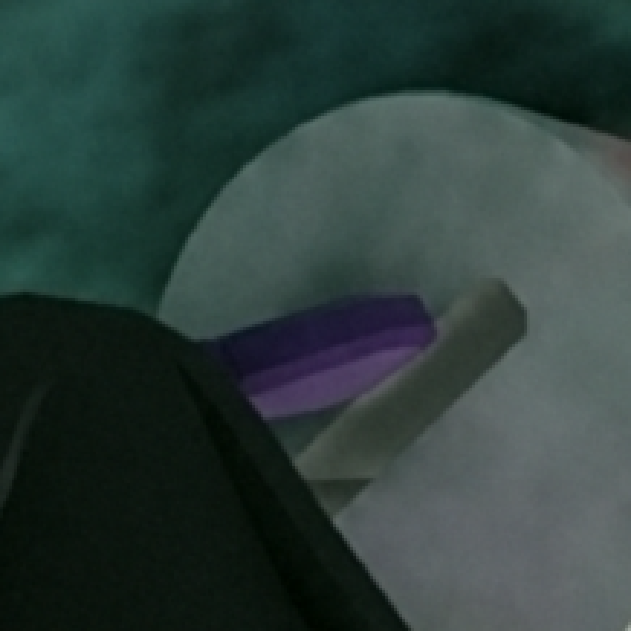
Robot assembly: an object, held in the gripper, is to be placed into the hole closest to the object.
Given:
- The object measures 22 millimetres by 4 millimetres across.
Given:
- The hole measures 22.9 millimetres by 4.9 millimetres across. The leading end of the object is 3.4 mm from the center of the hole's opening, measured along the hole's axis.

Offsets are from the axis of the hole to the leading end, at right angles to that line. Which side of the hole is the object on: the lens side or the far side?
the far side
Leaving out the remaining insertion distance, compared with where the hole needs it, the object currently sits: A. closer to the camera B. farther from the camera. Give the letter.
B
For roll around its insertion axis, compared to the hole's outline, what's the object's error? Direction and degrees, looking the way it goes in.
Clockwise 8°
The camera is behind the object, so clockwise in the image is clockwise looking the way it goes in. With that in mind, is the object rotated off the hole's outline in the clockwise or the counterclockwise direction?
It's rotated off in the clockwise direction.
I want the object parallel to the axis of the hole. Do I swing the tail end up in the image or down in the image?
Up
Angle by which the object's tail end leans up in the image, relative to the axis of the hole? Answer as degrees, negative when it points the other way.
-6
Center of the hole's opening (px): (394, 410)
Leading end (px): (313, 401)
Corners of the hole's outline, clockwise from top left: (263, 490), (492, 266), (537, 324), (301, 548)
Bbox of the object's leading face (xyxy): [198, 292, 439, 503]
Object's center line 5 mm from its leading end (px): (270, 408)
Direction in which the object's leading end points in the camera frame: [0.55, -0.01, 0.83]
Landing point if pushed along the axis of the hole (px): (341, 401)
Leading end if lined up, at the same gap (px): (367, 410)
